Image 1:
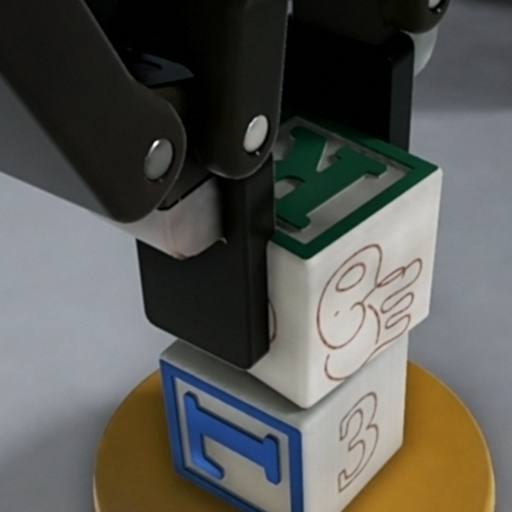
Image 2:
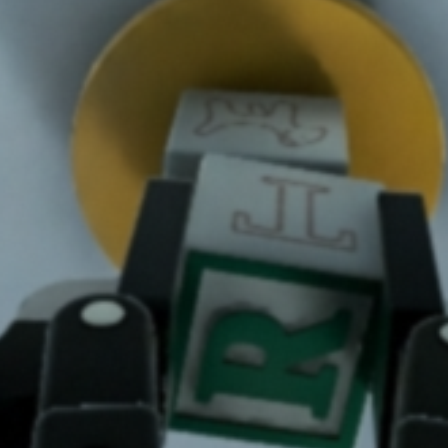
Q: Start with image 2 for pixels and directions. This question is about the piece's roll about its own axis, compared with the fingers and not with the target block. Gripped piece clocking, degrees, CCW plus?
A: -7°
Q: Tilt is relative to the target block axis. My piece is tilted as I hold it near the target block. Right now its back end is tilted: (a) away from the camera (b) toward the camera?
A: a
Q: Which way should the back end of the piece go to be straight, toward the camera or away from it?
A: Toward the camera, by 2°.
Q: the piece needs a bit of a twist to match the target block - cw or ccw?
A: ccw
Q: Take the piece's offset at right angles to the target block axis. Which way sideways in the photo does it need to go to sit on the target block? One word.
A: left
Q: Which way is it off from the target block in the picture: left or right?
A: Right
